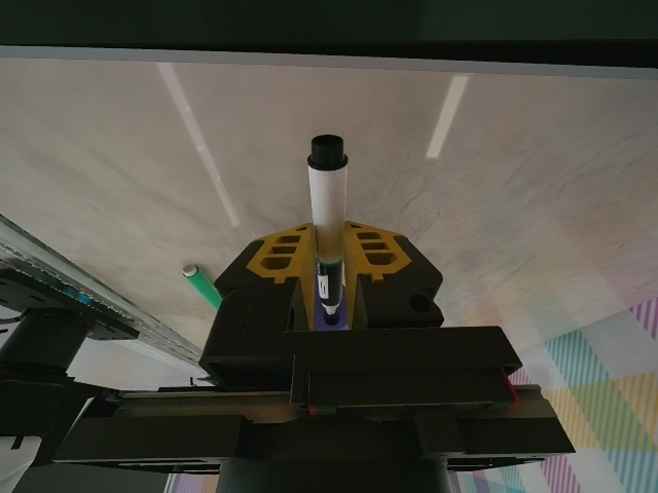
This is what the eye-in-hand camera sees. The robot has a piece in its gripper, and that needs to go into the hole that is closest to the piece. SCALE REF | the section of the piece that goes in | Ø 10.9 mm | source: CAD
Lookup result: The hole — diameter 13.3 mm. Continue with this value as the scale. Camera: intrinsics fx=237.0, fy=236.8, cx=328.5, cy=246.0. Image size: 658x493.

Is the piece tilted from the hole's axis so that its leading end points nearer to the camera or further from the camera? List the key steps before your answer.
Leading end at (331, 316)
50 mm back along its center line: (330, 275)
If it were straight, that would be at (331, 285)
The difference has a component of 10.2 px further from the camera
At about 1.41 px/mm, that's 10.2 / 1.41 = 7.2 mm
Its back end leans asin(7.2 / 50) = 8° that way, so its leading end points nearer to the camera
=> nearer
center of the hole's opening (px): (331, 316)
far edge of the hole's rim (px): (331, 308)
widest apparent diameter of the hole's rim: 17 px
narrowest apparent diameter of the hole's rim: 16 px
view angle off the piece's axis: 30°
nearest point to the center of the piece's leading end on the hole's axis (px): (331, 316)
